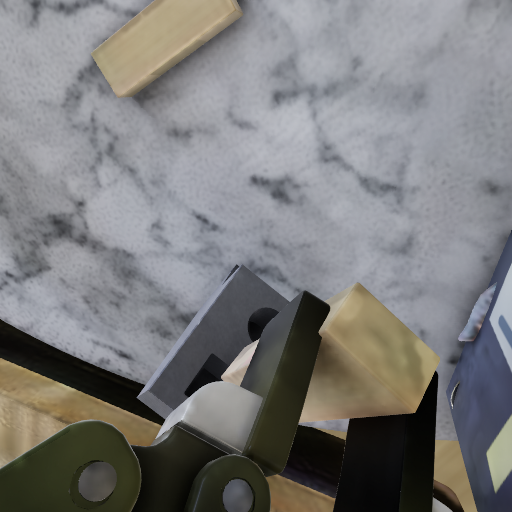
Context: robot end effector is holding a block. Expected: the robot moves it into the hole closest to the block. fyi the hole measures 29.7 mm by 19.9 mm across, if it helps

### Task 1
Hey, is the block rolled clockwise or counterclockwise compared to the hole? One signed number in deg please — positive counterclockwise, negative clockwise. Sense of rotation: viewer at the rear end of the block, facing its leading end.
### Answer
-5
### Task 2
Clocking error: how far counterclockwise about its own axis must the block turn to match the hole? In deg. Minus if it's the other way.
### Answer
+5
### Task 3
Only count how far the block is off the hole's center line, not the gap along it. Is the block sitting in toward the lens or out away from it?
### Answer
out
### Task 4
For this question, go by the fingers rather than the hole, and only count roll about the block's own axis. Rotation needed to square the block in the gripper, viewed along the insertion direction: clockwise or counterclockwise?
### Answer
Counterclockwise
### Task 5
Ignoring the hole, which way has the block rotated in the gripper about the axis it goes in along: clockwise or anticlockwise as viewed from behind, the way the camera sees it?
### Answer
clockwise
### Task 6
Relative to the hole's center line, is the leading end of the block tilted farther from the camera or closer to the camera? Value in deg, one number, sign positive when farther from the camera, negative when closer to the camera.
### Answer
+1
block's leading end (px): (257,385)
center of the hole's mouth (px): (226,394)
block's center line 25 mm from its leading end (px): (287,376)
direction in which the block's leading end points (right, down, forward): [-0.35, 0.37, 0.86]
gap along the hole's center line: 27.1 mm
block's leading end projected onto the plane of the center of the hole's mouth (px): (233,392)
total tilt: 1°
